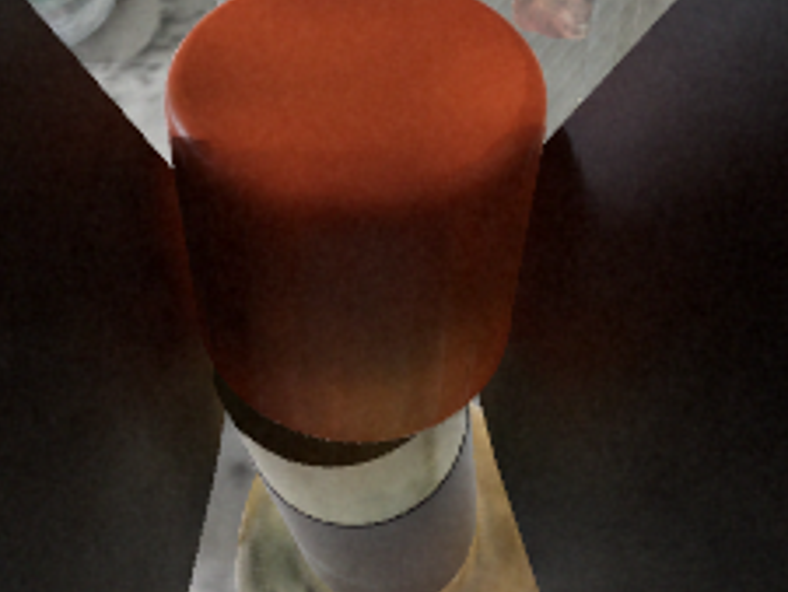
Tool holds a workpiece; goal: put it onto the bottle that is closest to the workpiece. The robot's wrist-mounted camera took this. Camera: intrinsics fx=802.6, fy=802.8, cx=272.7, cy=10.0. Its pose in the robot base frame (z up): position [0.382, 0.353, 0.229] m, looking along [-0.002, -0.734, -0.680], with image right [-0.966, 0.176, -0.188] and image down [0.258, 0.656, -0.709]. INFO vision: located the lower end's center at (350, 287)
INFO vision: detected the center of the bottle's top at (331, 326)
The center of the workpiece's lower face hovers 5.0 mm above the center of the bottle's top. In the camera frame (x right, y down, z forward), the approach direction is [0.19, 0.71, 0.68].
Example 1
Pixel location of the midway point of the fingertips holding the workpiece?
(334, 287)
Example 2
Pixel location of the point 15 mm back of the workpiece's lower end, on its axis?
(352, 143)
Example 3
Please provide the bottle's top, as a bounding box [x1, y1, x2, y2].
[207, 214, 461, 468]
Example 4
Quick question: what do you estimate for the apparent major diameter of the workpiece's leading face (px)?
316 px
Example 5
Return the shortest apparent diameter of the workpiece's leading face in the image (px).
269 px
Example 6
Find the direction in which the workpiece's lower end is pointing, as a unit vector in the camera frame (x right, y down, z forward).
[0.05, 0.83, 0.56]
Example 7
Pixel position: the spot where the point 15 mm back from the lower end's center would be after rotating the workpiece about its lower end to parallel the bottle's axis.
(321, 175)
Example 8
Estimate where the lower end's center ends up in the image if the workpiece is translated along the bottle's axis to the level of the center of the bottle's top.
(358, 317)
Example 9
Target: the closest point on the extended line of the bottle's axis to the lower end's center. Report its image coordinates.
(322, 297)
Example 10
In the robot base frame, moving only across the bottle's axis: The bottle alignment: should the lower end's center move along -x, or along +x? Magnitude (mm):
+x, 2.3 mm
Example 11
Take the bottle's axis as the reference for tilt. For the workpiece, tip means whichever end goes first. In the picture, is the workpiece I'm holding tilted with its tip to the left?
Yes
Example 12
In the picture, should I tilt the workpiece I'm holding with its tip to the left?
No
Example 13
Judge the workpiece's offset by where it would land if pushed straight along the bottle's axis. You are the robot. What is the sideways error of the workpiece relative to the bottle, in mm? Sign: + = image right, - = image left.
+2.3 mm
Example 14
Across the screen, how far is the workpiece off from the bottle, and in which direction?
2.3 mm to the right
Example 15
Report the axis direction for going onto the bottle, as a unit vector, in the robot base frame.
[0.00, 0.00, -1.00]
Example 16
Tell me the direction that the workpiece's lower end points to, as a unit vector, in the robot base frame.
[0.17, 0.14, -0.98]
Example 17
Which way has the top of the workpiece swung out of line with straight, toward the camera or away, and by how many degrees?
Away from the camera, 7.9°
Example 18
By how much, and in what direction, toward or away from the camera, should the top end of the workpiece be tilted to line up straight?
7.9° toward the camera
